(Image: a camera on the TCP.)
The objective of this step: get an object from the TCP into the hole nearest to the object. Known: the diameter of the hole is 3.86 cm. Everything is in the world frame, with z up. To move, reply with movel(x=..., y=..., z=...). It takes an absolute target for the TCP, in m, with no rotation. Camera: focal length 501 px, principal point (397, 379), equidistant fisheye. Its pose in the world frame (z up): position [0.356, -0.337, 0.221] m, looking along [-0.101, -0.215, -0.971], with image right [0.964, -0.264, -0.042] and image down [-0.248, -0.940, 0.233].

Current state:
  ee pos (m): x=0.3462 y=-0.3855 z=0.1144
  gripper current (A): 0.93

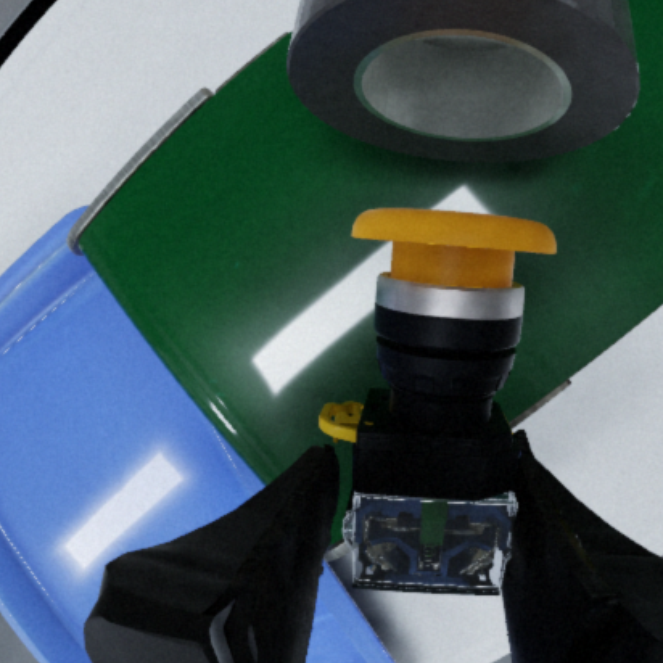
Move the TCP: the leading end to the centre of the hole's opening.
movel(x=0.3540, y=-0.3628, z=0.1128)
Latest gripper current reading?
0.93 A
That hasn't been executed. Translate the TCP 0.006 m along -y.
movel(x=0.3462, y=-0.3915, z=0.1144)
